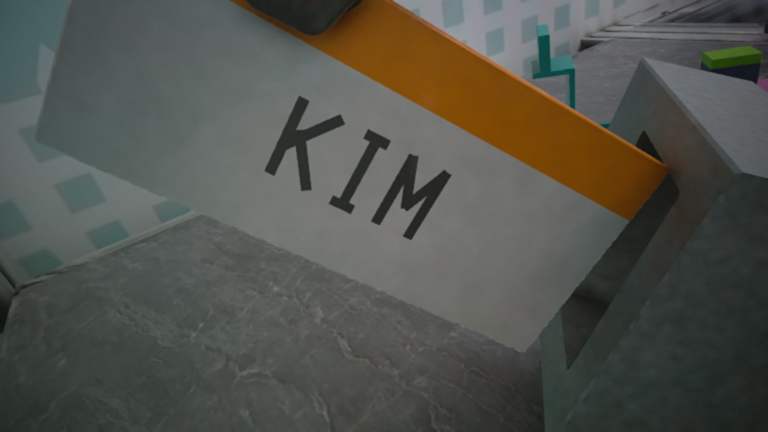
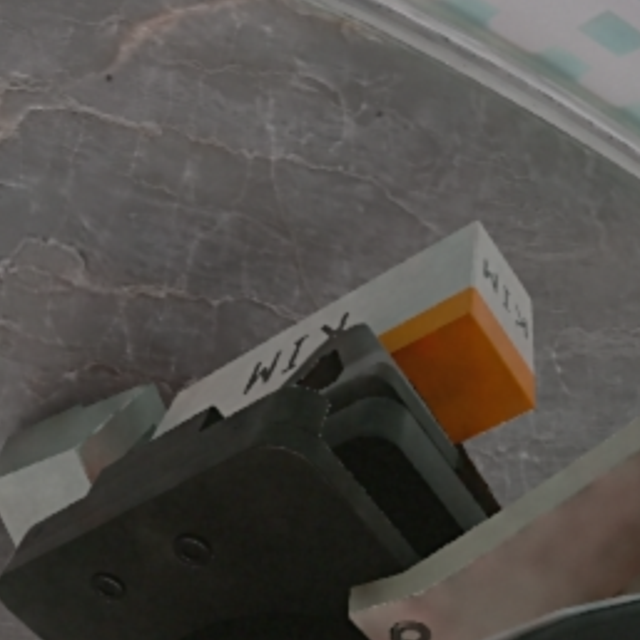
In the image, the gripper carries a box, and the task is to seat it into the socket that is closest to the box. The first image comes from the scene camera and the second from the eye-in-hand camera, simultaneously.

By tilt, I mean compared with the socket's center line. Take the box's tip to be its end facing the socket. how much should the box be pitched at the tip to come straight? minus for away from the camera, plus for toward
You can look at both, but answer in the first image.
+19°
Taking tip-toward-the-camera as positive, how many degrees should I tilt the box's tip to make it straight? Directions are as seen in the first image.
19 degrees
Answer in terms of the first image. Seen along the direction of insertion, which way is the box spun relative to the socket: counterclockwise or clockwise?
It's spun counterclockwise.
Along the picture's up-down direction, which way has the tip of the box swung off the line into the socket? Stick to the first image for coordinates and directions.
Downward
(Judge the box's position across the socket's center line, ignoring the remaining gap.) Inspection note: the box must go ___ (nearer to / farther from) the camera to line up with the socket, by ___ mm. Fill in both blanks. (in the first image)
Farther from, 4.4 mm
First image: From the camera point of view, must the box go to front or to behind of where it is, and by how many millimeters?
To behind, 4.4 mm
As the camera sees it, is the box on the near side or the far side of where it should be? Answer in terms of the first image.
the near side
